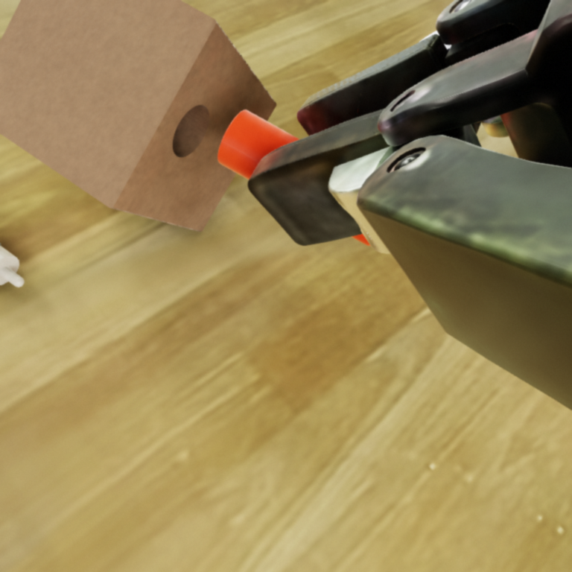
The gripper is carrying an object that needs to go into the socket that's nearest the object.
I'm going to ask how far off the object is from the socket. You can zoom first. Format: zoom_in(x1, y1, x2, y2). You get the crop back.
zoom_in(80, 10, 280, 210)
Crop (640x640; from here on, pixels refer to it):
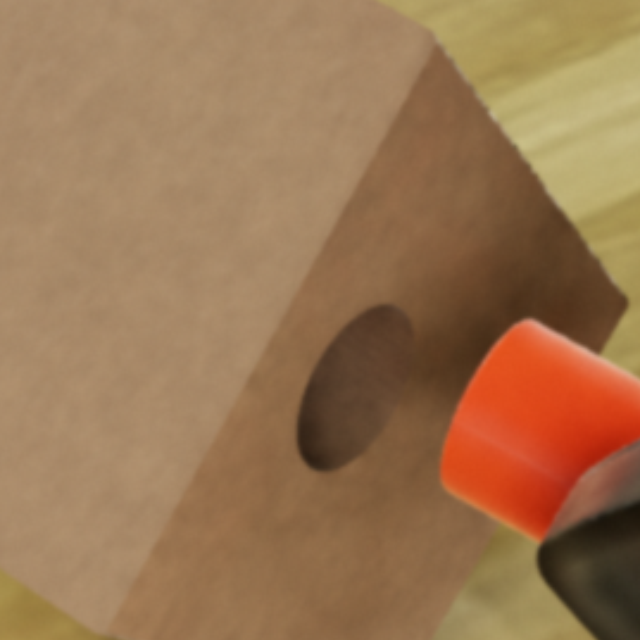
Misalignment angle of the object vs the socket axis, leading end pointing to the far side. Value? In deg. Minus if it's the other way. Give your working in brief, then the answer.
If it were straight, the object would be seen about 65° from end-on
It's seen about 74° from end-on
Its rear end leans 74 - 65 = 9° to the far side, so its leading end points to the near side
Final answer: -9
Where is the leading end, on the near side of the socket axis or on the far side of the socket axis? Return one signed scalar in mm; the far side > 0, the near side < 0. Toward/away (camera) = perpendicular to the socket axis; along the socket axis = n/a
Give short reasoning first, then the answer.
Leading end at (488,406), socket at (357,389)
Gap along the axis ≈ 14.5 mm
Pushed straight in, it lands at (341,317)
Its miss has a component of 48.1 px to the near side
Scale that way ≈ 6.36 px/mm
Offset = 48.1 / 6.36 = 7.6 mm
Final answer: -7.6
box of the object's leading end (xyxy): [438, 318, 537, 490]
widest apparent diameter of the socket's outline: 183 px
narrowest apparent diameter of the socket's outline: 90 px
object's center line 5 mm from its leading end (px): (544,437)
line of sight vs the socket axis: 61 deg
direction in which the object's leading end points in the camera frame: [-0.86, -0.50, 0.06]
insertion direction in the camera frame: [-0.82, -0.54, 0.20]
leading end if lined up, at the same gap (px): (496,475)
